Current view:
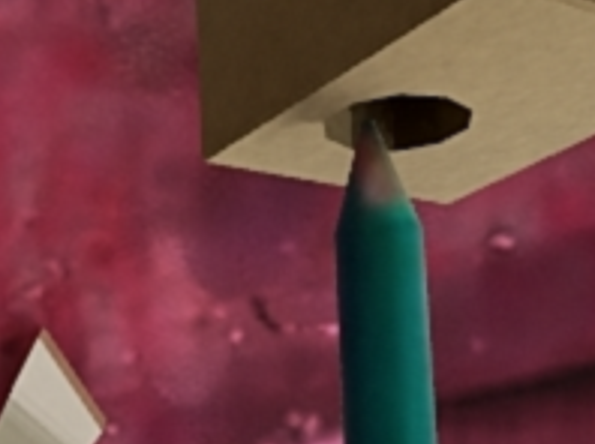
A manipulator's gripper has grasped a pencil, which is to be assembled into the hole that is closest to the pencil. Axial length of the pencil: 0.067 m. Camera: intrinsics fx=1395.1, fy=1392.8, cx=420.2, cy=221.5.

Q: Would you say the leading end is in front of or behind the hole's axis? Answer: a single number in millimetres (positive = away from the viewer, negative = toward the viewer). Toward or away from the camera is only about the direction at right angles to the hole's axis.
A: -3.0
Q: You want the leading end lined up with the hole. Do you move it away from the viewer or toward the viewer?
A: Away
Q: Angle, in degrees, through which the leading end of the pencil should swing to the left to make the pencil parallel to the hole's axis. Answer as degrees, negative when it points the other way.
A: +1
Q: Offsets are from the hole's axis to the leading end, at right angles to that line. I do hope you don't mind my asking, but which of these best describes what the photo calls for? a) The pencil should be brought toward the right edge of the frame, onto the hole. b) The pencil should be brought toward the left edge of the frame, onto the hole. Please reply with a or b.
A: a
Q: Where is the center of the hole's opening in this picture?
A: (398, 124)
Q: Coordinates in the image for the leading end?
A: (368, 121)
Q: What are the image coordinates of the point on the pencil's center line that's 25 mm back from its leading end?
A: (385, 437)
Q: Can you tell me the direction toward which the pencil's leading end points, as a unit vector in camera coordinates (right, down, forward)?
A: [-0.06, -0.95, 0.31]
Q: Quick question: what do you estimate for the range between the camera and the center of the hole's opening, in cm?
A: 11.3 cm
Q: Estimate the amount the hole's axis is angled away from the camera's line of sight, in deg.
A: 68°
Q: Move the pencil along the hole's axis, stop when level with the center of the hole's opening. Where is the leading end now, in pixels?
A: (367, 112)
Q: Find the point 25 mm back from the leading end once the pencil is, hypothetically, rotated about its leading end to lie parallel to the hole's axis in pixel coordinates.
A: (392, 437)
